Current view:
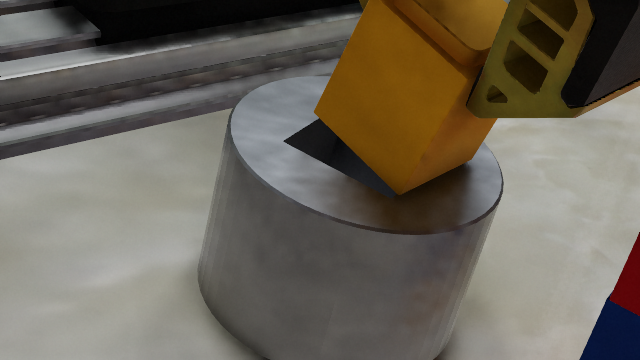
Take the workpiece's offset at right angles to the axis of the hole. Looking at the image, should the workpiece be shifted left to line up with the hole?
Yes

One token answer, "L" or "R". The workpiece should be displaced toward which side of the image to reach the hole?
L

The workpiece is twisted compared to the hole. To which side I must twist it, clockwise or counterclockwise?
Counterclockwise

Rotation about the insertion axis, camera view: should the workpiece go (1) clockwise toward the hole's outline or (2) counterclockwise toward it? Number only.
2

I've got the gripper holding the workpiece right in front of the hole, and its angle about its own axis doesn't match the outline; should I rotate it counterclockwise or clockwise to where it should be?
Rotate it 10° counterclockwise.

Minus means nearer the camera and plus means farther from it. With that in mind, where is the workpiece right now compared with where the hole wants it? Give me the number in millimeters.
+1.2 mm

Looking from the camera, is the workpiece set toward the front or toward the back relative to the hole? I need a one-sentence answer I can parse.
It is set toward the back.

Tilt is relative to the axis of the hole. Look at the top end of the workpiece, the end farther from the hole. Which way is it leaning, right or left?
Right

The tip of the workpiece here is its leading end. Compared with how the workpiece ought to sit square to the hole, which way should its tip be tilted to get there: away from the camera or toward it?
Toward it

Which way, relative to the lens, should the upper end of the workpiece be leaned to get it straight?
Away from the lens

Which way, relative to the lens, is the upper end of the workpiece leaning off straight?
Toward the lens
